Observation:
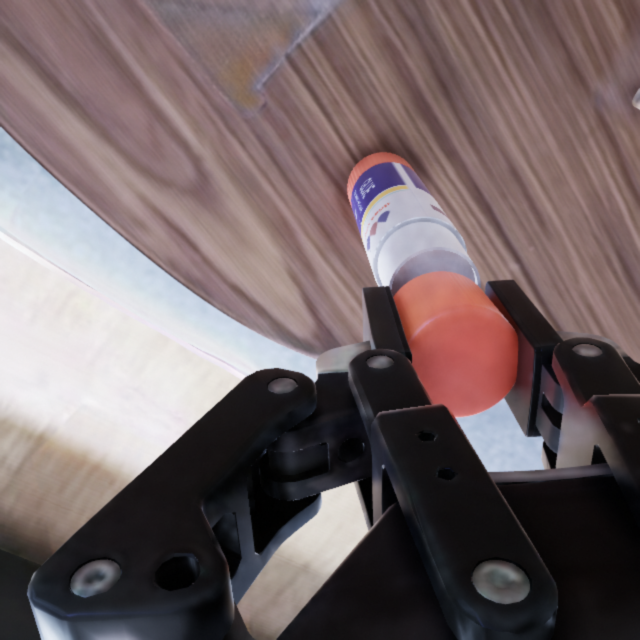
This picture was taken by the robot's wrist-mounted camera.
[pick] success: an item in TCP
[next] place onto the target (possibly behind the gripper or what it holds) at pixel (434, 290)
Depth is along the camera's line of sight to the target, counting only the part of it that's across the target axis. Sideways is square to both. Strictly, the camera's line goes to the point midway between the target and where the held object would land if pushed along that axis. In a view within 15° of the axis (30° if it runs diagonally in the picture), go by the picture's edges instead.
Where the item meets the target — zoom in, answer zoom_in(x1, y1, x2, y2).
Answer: zoom_in(280, 170, 510, 400)
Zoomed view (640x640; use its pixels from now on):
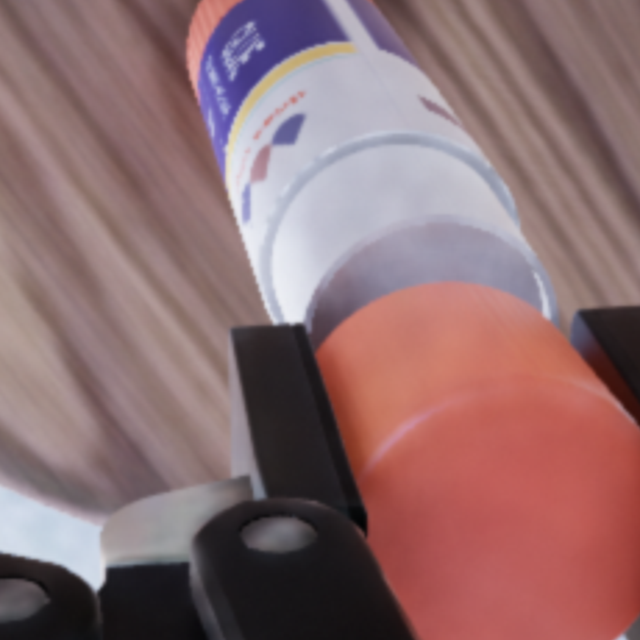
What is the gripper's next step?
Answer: Swing the item's tail end 2° left and 5° away from the camera, pivoting on its leading end. Shift the item 2.8 mm right and 5.2 mm towards the camera. Then slide it straight on.
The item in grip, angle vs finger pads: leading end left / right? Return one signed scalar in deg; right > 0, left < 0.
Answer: -1
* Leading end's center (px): x=438, y=424
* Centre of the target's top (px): x=429, y=336
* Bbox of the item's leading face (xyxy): [289, 280, 585, 560]
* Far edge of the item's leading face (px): x=497, y=543
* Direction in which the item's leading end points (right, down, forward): [-0.05, -0.35, 0.93]
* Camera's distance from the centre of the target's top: 17.4 cm
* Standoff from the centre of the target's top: 6.2 mm
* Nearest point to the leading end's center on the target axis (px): x=444, y=365
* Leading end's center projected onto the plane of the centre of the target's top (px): x=424, y=394
